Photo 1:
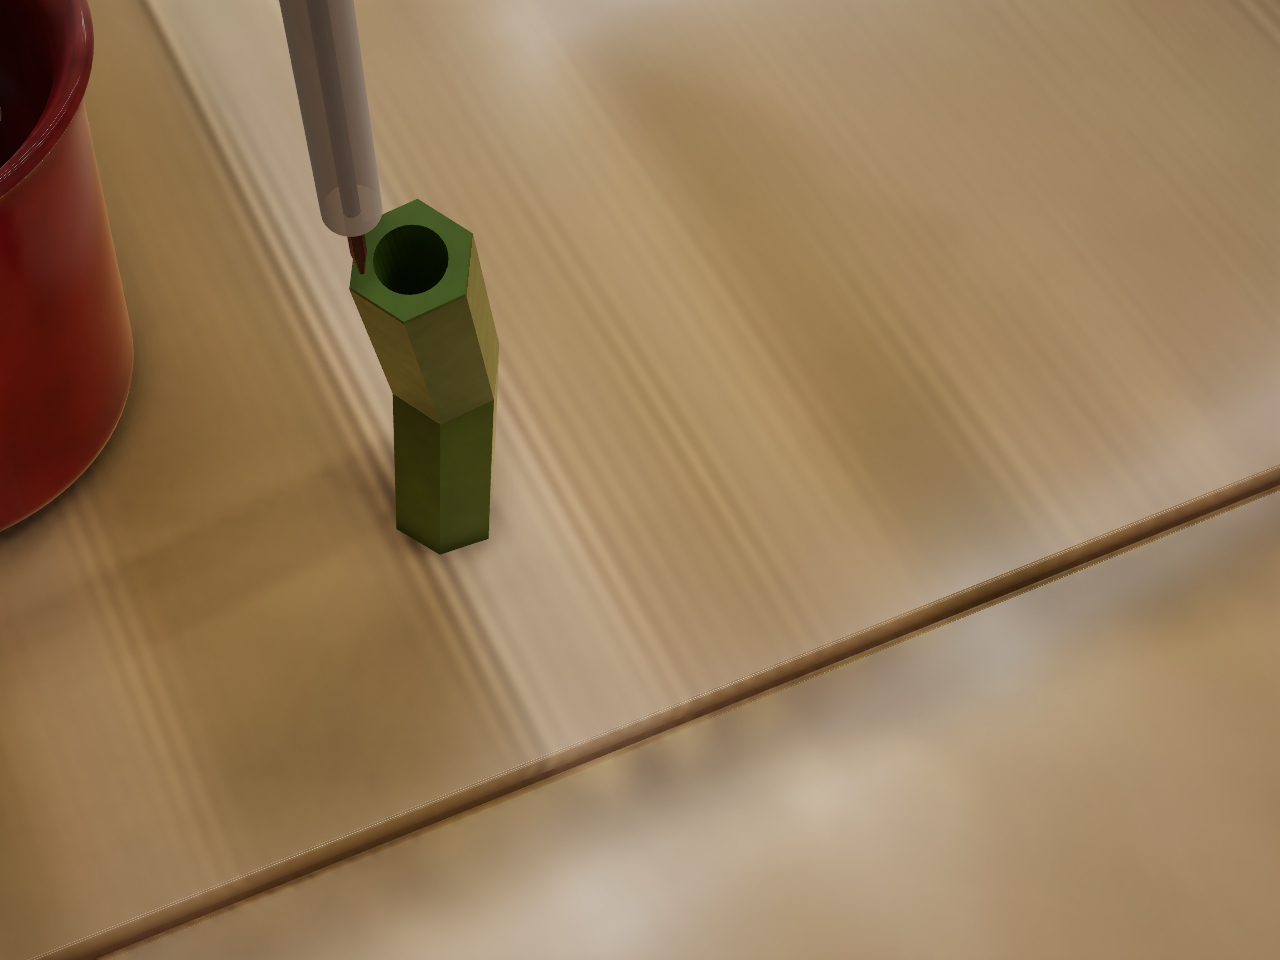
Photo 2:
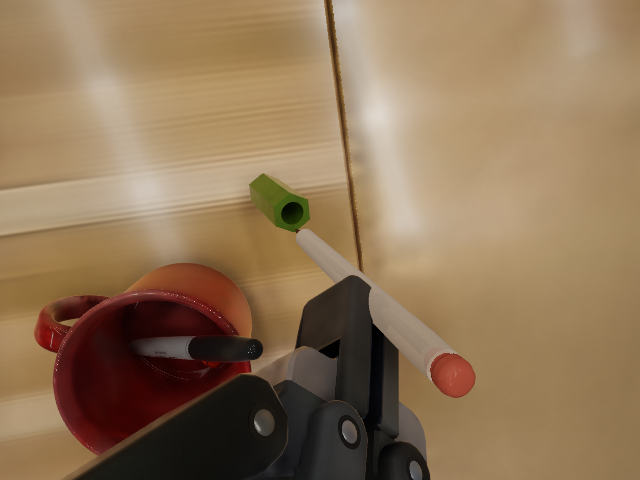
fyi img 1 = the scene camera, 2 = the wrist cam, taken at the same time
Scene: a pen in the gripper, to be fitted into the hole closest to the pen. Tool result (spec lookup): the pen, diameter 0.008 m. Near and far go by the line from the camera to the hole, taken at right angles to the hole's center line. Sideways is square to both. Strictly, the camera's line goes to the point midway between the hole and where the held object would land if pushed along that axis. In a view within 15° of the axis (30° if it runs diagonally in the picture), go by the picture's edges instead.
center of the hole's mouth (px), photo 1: (410, 259)
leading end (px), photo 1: (361, 272)
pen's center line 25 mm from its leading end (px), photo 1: (345, 172)
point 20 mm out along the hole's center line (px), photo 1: (391, 198)
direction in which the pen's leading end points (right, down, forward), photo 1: [-0.05, 0.40, 0.91]
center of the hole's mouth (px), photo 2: (292, 213)
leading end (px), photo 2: (295, 229)
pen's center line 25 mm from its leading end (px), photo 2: (311, 243)
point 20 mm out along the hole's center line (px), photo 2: (308, 226)
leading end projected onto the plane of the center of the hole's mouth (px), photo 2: (293, 227)
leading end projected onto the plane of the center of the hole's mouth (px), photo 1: (364, 279)
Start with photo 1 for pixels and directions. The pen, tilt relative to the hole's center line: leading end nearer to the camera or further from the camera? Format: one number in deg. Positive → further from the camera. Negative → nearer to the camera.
-6
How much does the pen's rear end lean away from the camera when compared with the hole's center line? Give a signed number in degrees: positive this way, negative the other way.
6
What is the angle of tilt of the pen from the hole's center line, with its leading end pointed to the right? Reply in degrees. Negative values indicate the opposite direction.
-6
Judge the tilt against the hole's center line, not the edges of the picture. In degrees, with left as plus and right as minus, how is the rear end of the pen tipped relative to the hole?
-6°
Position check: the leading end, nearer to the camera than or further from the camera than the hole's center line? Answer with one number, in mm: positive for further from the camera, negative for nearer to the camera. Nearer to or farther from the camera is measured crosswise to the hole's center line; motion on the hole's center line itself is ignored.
-1
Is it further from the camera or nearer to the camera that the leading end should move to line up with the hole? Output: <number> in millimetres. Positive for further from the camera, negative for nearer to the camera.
1
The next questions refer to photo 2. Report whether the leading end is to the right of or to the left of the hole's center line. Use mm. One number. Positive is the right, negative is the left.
0
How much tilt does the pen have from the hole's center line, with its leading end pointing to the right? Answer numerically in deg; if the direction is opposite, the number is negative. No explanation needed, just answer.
5
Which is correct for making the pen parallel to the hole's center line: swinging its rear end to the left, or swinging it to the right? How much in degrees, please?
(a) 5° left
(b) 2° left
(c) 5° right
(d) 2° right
c
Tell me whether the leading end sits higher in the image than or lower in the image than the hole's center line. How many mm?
lower, 7 mm
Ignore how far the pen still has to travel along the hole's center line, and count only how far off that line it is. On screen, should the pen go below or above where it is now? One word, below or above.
above
